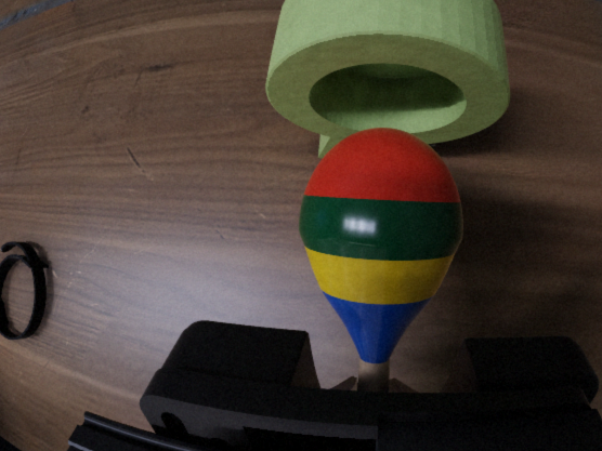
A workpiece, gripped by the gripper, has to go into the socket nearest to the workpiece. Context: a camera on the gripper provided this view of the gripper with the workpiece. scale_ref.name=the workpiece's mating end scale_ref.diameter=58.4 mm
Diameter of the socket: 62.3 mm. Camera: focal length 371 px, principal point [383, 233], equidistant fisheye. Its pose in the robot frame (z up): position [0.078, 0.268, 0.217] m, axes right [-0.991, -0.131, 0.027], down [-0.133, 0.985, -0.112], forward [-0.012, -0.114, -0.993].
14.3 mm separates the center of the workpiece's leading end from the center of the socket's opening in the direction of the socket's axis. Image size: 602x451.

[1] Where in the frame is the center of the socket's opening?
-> [387, 105]
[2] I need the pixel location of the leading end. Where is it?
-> [385, 128]
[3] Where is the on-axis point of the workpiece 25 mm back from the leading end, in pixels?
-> [382, 197]
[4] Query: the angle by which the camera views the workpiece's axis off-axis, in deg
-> 81
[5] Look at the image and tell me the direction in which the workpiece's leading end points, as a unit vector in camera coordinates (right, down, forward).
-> [0.05, -0.99, -0.12]
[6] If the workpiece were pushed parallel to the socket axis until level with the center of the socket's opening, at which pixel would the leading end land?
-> [387, 94]
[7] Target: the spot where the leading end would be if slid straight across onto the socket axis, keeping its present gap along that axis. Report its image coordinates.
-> [385, 138]
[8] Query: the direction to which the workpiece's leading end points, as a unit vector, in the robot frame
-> [0.08, -0.97, 0.23]
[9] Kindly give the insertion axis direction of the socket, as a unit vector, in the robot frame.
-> [0.09, -1.00, 0.00]
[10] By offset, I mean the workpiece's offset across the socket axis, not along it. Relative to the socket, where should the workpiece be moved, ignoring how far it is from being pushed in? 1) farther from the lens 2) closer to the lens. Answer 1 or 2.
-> 1
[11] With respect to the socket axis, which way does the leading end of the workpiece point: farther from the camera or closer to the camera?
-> closer
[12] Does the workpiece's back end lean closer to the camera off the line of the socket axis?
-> no
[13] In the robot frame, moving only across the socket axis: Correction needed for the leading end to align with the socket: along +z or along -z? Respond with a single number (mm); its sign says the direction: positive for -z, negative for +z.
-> 9.5
